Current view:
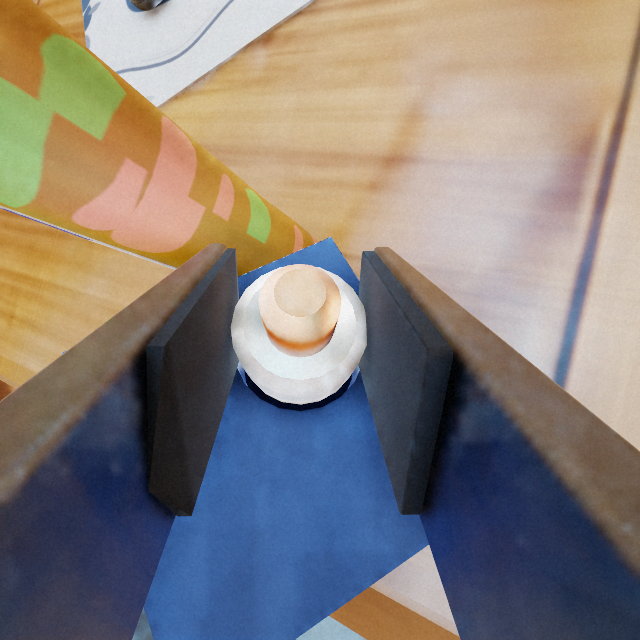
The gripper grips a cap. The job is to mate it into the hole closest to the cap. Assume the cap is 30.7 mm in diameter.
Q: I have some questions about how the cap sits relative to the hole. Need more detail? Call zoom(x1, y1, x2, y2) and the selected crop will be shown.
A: zoom(180, 250, 420, 490)
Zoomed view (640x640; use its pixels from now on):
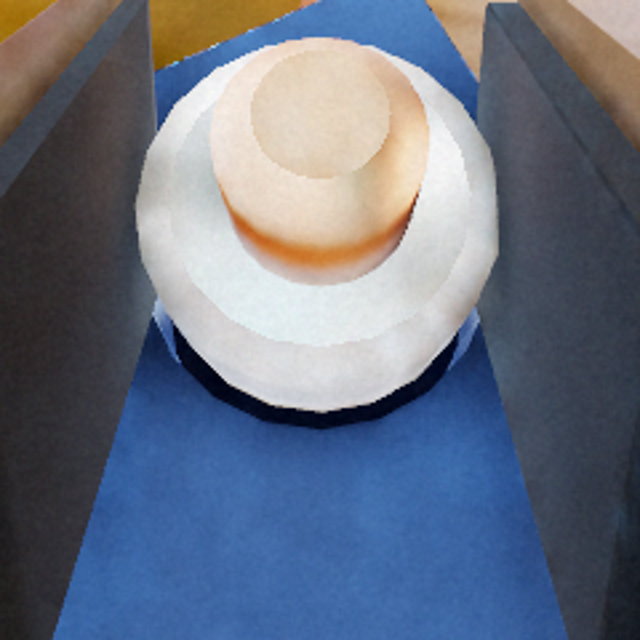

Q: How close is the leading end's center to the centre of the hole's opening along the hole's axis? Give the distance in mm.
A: 3.9 mm

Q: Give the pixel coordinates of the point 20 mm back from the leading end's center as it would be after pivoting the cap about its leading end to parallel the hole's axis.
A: (324, 181)

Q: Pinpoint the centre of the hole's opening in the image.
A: (319, 252)

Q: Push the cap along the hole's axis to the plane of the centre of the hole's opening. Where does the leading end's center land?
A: (320, 266)

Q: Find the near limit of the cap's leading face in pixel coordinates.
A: (313, 411)

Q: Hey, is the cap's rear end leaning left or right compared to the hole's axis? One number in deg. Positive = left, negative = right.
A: 1

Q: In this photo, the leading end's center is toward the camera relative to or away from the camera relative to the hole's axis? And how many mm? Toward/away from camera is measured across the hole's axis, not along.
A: 1.6 mm toward

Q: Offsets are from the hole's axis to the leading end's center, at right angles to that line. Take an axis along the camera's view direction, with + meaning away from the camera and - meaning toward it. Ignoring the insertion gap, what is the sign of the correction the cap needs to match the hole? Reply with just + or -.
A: +

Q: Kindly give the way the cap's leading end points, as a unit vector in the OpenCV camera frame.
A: [-0.05, 0.33, 0.94]

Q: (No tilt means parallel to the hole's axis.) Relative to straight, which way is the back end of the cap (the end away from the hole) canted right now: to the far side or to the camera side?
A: Camera side

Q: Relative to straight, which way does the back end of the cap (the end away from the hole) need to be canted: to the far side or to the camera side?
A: Far side

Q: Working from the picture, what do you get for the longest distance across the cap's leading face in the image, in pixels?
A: 306

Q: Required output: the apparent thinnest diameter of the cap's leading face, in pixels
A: 293

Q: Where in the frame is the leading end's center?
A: (320, 255)
